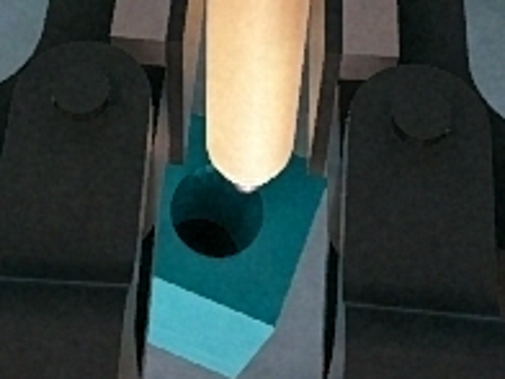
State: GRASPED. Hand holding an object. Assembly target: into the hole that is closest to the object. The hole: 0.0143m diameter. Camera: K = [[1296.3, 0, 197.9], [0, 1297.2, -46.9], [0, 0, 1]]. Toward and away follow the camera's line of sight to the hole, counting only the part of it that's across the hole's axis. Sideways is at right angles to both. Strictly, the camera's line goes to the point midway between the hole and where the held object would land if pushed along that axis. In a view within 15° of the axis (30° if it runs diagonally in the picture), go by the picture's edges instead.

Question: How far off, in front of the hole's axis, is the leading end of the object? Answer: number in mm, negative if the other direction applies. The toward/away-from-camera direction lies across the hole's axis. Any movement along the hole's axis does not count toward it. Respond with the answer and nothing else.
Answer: -5.2

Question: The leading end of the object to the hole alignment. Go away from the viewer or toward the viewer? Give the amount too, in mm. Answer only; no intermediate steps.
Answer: 5.2 mm toward

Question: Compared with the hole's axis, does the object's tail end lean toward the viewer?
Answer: no

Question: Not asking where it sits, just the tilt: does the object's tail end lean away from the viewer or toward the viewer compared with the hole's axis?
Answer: away
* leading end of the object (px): (246, 183)
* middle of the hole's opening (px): (217, 210)
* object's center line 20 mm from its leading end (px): (251, 114)
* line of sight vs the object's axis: 29°
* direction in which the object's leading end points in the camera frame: [0.00, 0.63, 0.78]
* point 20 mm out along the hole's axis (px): (231, 174)
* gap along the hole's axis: 1.9 mm
